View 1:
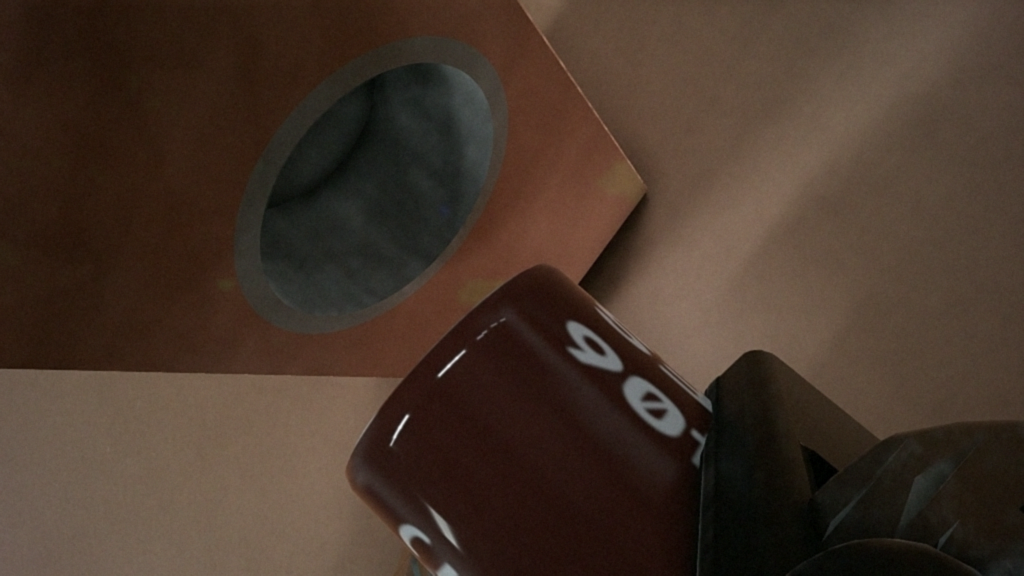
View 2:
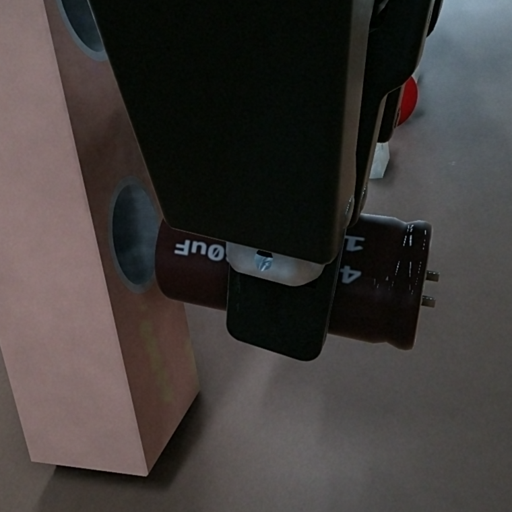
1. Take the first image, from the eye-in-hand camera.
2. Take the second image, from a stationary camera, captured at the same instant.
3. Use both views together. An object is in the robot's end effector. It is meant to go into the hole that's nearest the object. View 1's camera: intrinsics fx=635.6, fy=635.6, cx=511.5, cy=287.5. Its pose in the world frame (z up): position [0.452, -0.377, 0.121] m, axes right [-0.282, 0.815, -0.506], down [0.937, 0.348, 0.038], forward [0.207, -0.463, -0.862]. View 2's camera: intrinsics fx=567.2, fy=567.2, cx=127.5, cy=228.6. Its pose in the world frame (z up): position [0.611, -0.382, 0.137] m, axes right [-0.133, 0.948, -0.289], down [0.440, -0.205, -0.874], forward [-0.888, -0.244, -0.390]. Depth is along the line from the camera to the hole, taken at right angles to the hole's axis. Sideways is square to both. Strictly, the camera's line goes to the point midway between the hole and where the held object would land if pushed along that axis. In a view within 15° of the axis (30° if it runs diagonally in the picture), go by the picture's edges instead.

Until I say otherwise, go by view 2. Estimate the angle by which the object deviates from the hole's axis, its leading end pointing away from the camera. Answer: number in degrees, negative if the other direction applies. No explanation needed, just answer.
1.3

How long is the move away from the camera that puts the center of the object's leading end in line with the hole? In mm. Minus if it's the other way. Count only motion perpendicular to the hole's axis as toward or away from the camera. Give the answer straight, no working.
8.7

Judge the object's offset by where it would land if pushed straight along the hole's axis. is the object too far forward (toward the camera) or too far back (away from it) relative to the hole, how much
too far forward, 8.7 mm

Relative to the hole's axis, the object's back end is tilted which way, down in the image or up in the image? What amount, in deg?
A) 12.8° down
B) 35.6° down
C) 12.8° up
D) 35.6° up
A

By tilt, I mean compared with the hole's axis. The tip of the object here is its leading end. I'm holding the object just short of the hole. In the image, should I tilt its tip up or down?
Down
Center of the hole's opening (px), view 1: (391, 200)
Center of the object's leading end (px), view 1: (451, 367)
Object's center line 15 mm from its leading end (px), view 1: (563, 474)
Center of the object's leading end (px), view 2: (176, 245)
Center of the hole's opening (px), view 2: (137, 234)
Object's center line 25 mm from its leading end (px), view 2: (267, 261)
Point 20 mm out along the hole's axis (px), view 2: (200, 228)
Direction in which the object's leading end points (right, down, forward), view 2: [-0.87, -0.14, 0.48]
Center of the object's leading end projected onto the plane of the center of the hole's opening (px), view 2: (124, 249)
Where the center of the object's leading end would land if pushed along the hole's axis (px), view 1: (352, 276)
